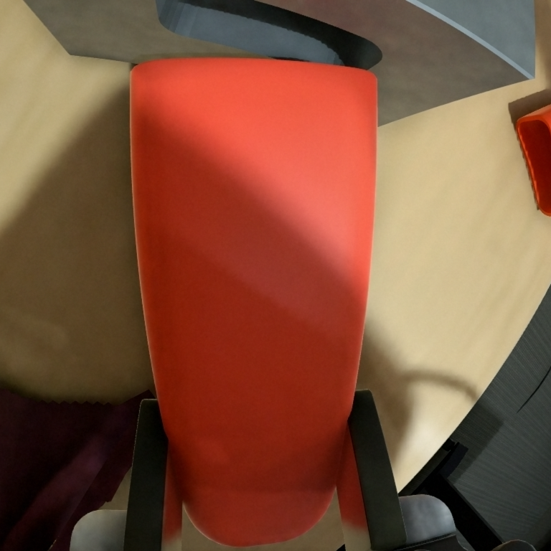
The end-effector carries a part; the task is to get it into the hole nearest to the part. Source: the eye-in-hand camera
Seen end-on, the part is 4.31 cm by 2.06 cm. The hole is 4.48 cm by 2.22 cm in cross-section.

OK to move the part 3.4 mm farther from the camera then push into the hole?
Not yet. Tilt the part's rear end 14.3° left and 5.7° closer to the camera, pivoting on its leading end. Then make that move, and guide it straight in.
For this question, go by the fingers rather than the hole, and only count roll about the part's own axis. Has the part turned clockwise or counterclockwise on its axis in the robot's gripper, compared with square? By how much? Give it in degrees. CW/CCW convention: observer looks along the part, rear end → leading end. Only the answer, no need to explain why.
6.3° clockwise
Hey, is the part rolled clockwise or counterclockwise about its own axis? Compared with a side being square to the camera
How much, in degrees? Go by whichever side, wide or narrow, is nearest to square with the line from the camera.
8.7° clockwise
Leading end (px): [254, 74]
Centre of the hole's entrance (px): [266, 33]
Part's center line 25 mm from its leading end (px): [255, 208]
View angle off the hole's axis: 61.8°
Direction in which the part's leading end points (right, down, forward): [0.00, -0.96, -0.28]
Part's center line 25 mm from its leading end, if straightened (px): [221, 205]
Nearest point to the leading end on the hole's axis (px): [253, 81]
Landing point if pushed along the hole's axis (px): [268, 25]
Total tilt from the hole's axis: 15.3°
